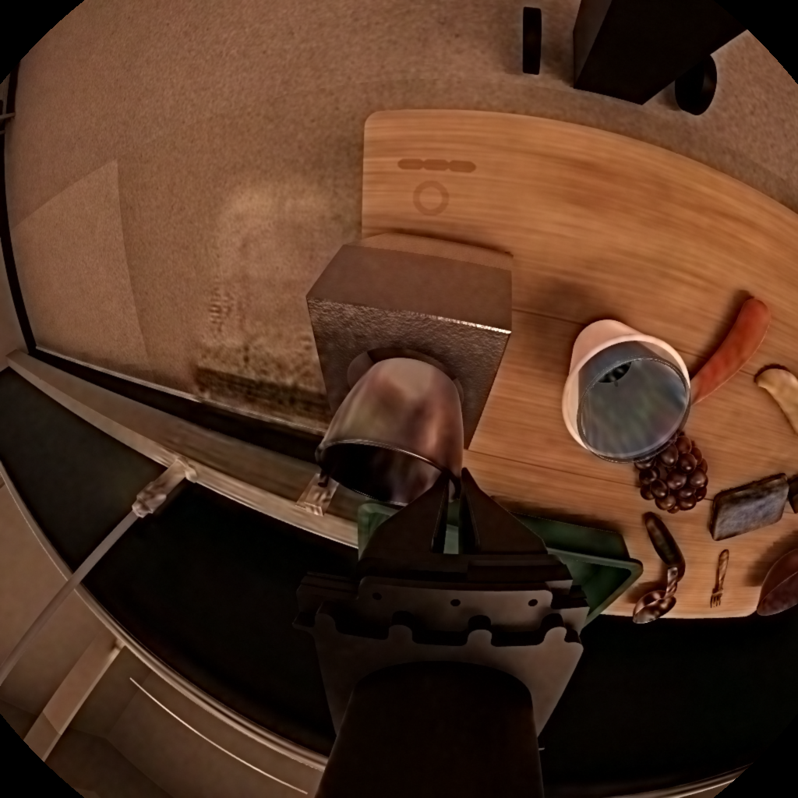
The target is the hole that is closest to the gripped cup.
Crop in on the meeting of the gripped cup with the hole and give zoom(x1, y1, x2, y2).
zoom(280, 240, 580, 540)
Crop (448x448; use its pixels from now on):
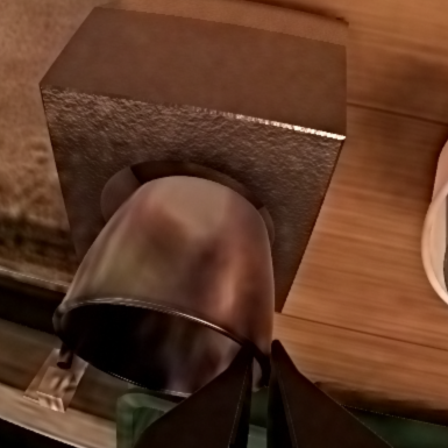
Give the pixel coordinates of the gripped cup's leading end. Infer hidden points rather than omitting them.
[197, 220]
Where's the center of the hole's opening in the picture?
[185, 224]
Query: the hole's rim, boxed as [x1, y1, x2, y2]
[100, 160, 274, 275]
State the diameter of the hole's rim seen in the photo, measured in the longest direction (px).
179
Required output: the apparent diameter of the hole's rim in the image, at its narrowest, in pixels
108
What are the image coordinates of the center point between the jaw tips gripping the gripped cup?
[262, 356]
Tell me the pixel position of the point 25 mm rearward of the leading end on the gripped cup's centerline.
[181, 275]
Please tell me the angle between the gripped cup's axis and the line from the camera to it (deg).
53.5
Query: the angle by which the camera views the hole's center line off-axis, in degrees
53.3
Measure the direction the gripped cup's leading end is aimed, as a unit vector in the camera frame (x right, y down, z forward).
[0.24, -0.79, 0.56]
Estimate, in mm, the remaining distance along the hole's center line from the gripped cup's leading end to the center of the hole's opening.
5.1 mm
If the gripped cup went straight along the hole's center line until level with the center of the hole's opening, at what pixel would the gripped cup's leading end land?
[200, 210]
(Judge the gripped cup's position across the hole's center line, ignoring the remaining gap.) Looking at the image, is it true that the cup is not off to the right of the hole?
No
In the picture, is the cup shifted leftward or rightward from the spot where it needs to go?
It's shifted rightward.
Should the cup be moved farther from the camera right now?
Yes
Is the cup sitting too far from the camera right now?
No
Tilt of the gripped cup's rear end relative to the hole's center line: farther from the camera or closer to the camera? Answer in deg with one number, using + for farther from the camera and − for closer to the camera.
1.0
